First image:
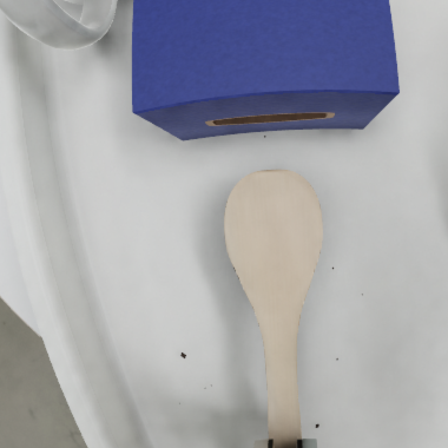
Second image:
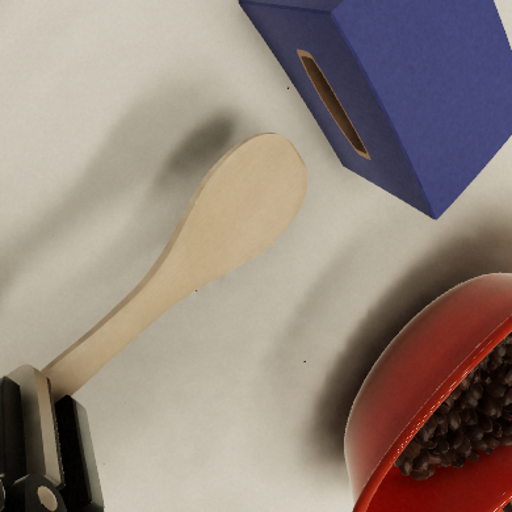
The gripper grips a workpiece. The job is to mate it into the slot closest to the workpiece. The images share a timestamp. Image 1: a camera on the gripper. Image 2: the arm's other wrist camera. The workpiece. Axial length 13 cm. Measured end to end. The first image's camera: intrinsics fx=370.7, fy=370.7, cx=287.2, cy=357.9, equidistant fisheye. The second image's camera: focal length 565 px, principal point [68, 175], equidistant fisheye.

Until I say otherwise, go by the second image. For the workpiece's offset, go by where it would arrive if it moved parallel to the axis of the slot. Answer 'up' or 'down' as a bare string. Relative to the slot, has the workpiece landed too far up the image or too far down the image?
down

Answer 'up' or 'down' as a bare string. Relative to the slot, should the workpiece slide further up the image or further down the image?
up

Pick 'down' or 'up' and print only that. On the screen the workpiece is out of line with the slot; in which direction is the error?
down

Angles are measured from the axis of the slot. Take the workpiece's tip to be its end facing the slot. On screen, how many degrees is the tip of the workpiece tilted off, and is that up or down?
4°, up

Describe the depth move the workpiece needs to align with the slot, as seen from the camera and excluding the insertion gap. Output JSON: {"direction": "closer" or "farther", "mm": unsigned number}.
{"direction": "farther", "mm": 4.2}

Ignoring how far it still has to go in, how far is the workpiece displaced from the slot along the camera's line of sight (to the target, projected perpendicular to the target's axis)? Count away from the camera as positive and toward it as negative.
-4.2 mm

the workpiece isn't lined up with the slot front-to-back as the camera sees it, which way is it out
forward, toward the camera

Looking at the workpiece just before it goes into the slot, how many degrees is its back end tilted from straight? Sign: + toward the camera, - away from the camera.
+6°

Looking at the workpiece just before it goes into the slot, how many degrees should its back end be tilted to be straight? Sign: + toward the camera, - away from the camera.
-6°

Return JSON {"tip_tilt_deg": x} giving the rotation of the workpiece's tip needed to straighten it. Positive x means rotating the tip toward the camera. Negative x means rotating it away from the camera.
{"tip_tilt_deg": 6}
